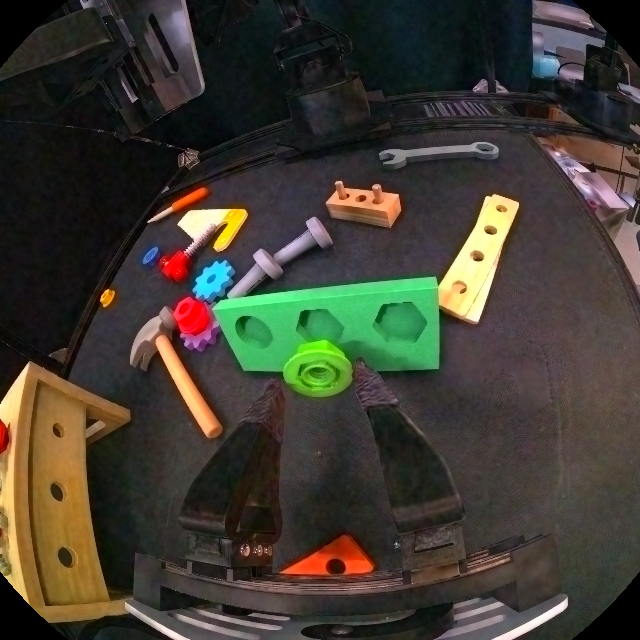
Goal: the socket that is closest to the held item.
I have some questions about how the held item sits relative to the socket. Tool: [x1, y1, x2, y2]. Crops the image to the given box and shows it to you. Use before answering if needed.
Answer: [260, 280, 400, 420]
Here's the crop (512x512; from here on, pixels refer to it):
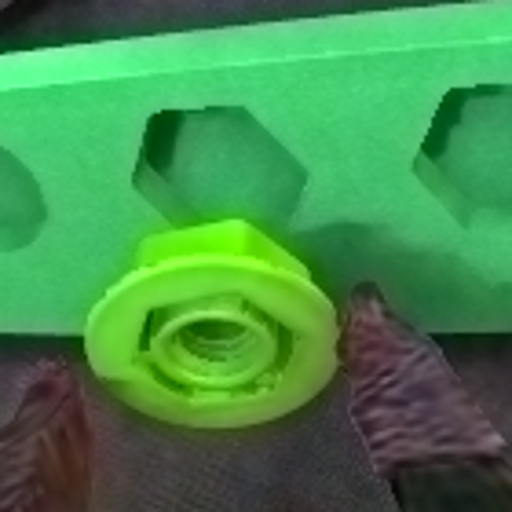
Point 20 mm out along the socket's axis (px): (184, 258)
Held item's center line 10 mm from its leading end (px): (214, 339)
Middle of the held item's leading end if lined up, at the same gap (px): (168, 297)
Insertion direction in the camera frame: [0.25, -0.57, 0.78]
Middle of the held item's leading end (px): (214, 287)
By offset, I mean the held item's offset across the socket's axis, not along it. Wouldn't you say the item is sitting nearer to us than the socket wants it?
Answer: Yes
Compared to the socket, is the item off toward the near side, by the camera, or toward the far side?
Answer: Toward the near side, 6 mm.
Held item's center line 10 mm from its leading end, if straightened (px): (195, 336)
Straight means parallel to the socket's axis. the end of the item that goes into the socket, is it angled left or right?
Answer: left
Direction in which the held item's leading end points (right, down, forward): [0.01, -0.61, 0.80]
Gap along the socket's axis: 29 mm
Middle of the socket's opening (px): (218, 180)
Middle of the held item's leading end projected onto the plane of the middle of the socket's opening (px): (260, 168)
